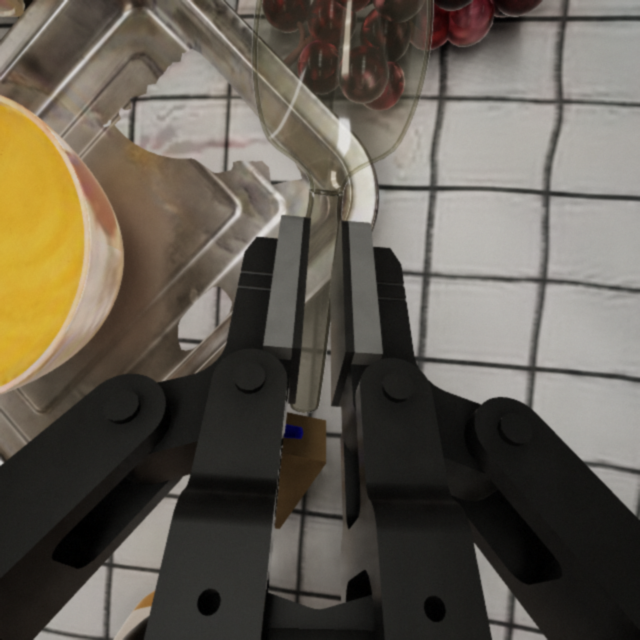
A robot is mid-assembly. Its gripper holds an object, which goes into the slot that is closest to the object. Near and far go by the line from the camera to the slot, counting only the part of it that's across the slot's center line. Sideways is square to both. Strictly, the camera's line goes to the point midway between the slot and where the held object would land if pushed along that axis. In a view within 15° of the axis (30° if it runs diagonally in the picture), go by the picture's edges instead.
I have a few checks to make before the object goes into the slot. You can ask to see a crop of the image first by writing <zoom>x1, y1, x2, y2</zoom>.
<zoom>240, 320, 370, 450</zoom>
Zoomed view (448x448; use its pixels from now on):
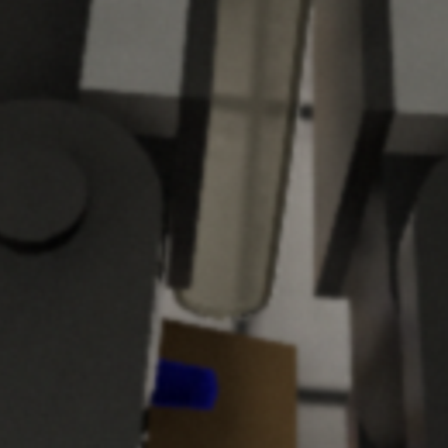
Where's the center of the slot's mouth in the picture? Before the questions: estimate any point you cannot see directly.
(145, 379)
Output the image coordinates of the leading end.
(220, 318)
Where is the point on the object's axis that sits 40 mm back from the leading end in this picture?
(245, 49)
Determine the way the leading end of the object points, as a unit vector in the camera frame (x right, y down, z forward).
[-0.08, 0.72, 0.69]
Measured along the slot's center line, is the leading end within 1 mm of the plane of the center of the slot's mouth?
Yes
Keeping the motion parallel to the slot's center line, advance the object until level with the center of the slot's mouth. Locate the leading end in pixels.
(217, 322)
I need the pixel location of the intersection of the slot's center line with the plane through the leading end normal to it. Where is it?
(147, 375)
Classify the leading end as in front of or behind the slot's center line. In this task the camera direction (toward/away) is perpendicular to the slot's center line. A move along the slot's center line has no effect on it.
Behind
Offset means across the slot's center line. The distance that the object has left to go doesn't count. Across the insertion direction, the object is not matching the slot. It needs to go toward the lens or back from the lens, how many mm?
Toward the lens, 10 mm.
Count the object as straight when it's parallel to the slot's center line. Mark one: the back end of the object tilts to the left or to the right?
left
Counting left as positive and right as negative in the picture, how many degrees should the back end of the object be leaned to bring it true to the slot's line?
-13°
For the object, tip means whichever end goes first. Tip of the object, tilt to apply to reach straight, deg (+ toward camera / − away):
7°
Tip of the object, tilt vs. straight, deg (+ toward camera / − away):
-7°
